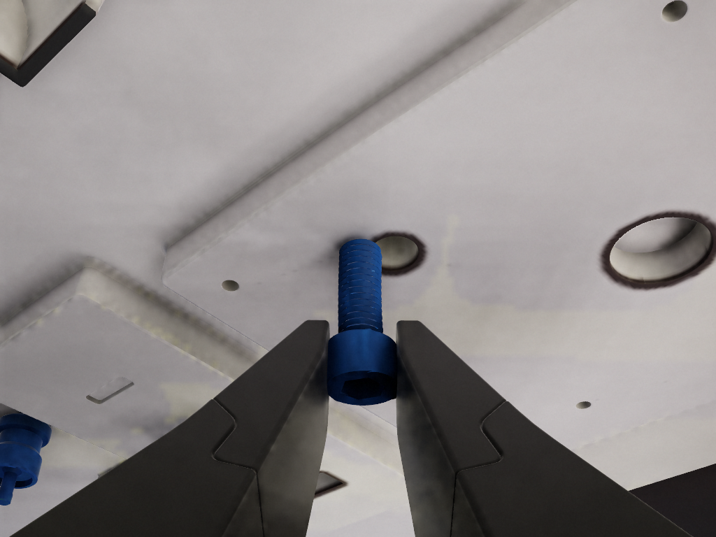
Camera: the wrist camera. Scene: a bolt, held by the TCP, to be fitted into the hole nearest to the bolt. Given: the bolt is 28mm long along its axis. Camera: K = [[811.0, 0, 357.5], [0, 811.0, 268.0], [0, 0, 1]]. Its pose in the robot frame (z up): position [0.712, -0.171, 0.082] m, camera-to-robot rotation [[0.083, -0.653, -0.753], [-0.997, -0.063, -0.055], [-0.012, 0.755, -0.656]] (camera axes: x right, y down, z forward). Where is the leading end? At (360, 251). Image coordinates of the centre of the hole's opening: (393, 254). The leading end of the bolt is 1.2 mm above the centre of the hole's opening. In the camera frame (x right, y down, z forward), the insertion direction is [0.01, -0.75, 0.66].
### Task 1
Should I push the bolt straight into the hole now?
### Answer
Not yet. Swing the bolt's tail end 6° toward the camera, pivoting on its leading end. Move the bolt 6 mm right and 2 mm away from the camera. Then push it straight in.

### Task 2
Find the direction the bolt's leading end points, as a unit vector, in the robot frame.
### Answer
[0.09, 0.03, -1.00]

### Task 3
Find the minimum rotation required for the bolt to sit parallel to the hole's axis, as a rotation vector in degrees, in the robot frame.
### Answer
[-2, 5, 0]

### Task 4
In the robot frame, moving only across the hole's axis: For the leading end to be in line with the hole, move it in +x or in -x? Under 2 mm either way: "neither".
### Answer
neither

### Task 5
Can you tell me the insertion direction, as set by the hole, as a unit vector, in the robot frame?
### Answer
[0.00, 0.00, -1.00]

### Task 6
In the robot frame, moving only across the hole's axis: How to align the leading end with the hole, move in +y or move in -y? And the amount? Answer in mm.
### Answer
6 mm -y
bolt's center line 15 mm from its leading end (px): (361, 321)
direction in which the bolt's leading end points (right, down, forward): [-0.01, -0.81, 0.58]
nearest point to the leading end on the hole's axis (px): (393, 259)
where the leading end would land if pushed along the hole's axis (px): (360, 247)
